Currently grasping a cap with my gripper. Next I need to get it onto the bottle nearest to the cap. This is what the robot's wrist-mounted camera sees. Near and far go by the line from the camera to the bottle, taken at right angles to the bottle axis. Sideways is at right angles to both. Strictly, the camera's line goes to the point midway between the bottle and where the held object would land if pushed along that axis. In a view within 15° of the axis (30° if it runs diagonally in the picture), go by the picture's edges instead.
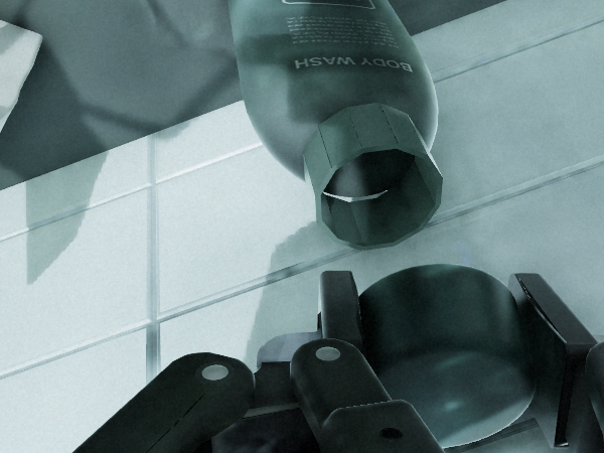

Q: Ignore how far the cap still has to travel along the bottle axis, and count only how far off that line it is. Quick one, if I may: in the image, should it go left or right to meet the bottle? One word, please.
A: left
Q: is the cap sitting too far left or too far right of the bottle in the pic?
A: too far right
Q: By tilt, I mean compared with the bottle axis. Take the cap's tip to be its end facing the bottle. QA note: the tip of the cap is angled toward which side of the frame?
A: Right
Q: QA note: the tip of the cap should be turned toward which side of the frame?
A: Left
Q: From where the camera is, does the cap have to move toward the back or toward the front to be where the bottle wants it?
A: front
